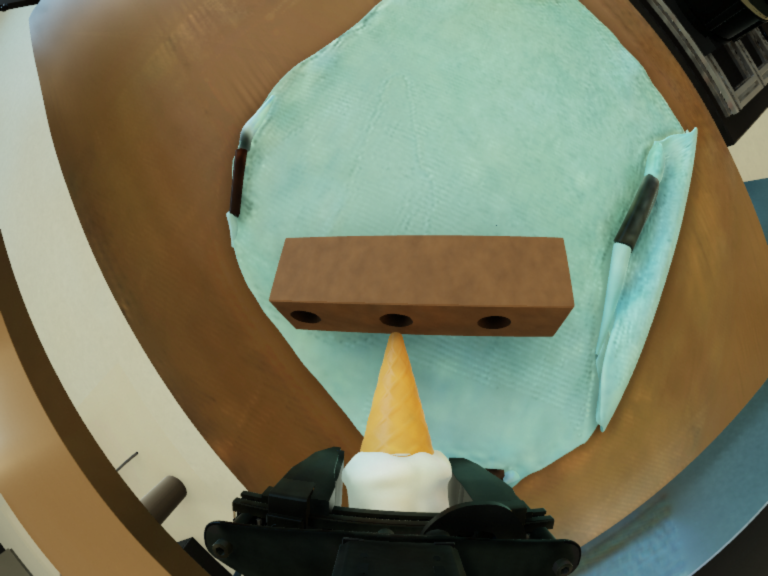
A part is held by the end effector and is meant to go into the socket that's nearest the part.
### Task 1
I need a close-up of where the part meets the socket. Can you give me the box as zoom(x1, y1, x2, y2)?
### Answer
zoom(340, 280, 500, 440)
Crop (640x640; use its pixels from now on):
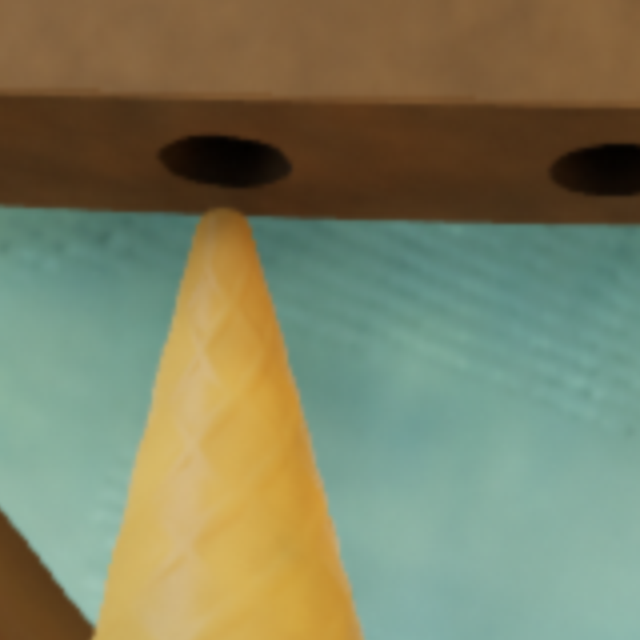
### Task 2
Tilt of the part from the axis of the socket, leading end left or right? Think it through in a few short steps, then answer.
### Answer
Leading end at (222, 210)
30 mm back along its center line: (225, 478)
If it were straight, that would be at (196, 479)
The difference has a component of 28.9 px right
At about 9.76 px/mm, that's 28.9 / 9.76 = 3.0 mm
Its rear end leans asin(3.0 / 30) = 6° that way, so its leading end points left
Final answer: left
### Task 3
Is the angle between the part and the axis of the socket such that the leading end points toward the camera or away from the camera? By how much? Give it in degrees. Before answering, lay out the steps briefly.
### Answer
If it were straight, the part would be seen about 69° from end-on
It's seen about 67° from end-on
Its rear end leans 69 - 67 = 2° toward the camera, so its leading end points away from the camera
Final answer: away, 2 degrees
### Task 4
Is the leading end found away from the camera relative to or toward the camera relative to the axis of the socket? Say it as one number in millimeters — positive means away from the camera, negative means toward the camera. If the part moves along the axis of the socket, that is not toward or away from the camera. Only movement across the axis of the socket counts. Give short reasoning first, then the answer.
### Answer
Leading end at (222, 210), socket at (225, 162)
Gap along the axis ≈ 2.6 mm
Pushed straight in, it lands at (224, 188)
Its miss has a component of 26.3 px away from the camera
Scale that way ≈ 3.45 px/mm
Offset = 26.3 / 3.45 = 7.6 mm
Final answer: 7.6
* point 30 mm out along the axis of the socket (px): (197, 441)
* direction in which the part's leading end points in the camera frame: [0.00, -0.86, 0.51]
